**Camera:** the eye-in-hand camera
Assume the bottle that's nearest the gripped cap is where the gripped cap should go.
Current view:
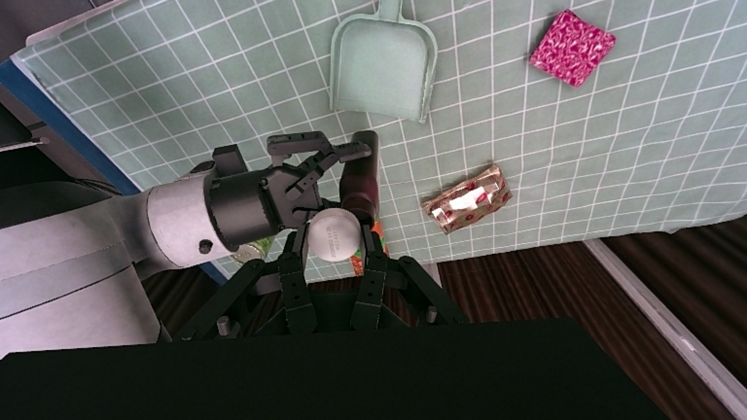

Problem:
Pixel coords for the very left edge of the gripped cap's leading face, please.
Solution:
(309,227)
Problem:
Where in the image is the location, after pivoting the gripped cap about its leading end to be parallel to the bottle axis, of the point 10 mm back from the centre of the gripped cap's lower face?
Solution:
(333,238)
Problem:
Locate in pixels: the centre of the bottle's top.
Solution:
(356,222)
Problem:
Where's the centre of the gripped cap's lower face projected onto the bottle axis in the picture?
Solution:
(353,247)
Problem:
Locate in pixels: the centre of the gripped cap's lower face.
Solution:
(335,230)
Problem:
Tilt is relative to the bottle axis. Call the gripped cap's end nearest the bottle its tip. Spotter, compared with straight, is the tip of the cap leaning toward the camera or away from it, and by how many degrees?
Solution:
Away from the camera, 11.8°
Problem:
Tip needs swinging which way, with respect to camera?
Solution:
Toward the camera.
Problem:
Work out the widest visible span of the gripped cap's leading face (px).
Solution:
52 px
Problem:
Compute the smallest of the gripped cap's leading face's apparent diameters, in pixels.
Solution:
43 px
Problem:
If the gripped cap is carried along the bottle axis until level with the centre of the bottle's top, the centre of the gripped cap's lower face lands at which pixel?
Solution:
(340,205)
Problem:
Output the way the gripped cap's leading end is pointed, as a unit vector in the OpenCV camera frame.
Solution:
[-0.12, -0.46, 0.88]
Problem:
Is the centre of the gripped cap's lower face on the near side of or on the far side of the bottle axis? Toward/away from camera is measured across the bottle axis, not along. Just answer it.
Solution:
Near side
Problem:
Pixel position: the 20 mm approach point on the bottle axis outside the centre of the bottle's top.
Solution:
(355,236)
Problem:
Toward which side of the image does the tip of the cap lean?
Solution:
Left
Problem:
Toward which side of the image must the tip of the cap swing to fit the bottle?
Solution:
Right
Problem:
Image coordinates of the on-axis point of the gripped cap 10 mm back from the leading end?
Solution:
(334,237)
